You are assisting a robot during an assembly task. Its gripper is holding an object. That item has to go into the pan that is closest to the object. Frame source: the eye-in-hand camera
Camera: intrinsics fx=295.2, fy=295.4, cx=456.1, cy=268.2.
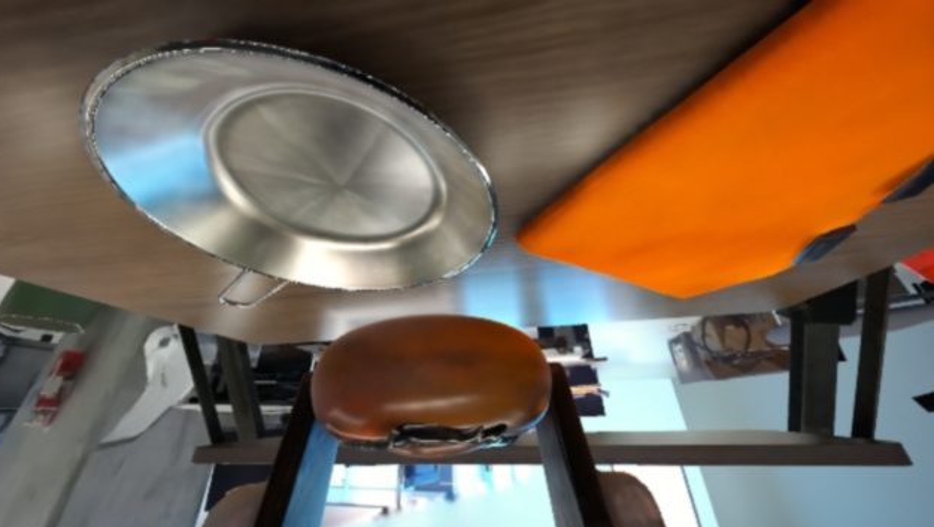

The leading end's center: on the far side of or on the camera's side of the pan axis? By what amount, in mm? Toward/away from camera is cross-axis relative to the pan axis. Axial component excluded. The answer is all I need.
20 mm to the camera's side
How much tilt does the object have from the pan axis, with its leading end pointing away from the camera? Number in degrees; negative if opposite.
5
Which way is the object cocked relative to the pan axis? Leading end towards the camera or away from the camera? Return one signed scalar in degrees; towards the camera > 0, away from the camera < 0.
-5
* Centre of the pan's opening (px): [332, 228]
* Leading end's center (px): [434, 345]
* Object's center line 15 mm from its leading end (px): [434, 397]
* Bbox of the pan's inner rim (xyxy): [101, 56, 490, 289]
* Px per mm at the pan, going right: 2.6
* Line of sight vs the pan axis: 58°
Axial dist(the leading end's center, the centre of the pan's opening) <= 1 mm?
No
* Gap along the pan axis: 51 mm
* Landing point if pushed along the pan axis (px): [436, 215]
